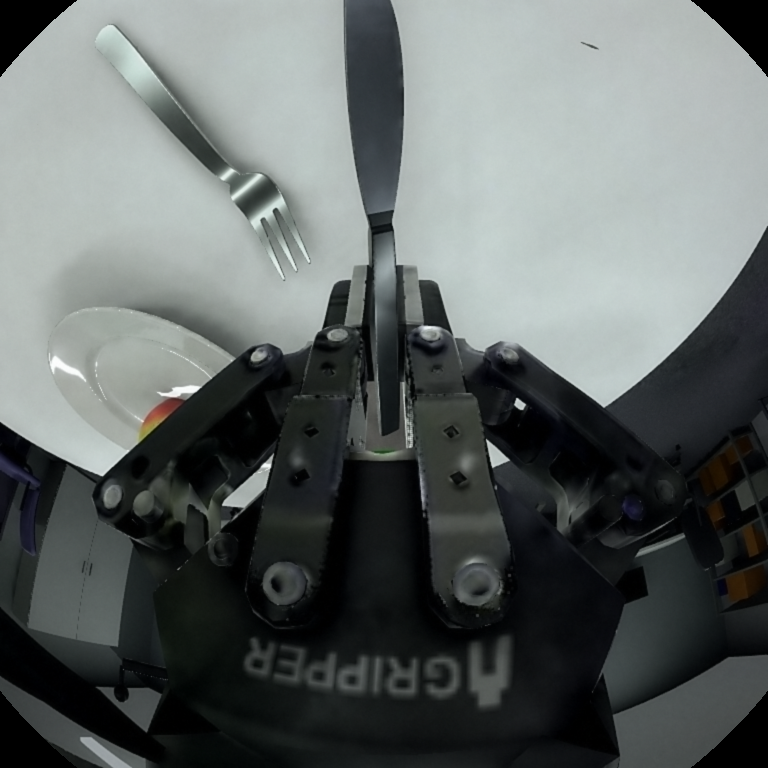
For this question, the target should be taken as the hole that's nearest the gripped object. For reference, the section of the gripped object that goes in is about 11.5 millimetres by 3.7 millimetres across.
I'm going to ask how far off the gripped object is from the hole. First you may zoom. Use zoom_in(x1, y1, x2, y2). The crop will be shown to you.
zoom_in(330, 390, 460, 520)
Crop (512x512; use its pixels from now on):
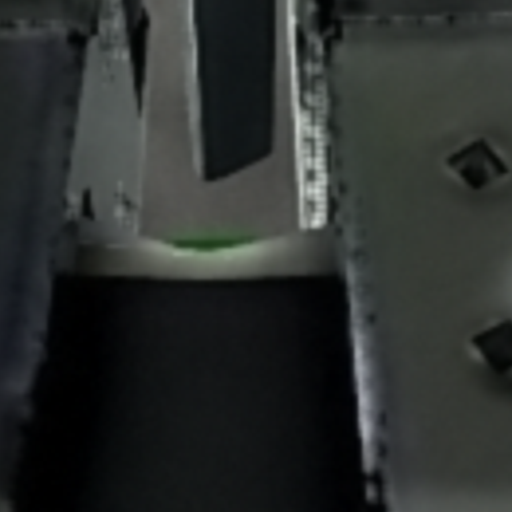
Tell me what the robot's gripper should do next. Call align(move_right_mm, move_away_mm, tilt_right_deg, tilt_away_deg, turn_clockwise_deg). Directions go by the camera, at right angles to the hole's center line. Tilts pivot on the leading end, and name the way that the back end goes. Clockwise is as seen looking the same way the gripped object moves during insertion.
align(-3.8, 0.3, 1, -5, 26)
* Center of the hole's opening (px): [211, 254]
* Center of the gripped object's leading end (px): [234, 162]
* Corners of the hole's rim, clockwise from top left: [170, 241], [252, 239], [253, 267], [170, 270]
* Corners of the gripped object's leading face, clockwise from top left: [193, 170], [263, 138], [275, 155], [203, 186]
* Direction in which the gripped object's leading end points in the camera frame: [0.04, 0.69, 0.72]
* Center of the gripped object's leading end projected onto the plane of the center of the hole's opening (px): [236, 255]
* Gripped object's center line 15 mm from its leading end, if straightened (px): [232, 101]
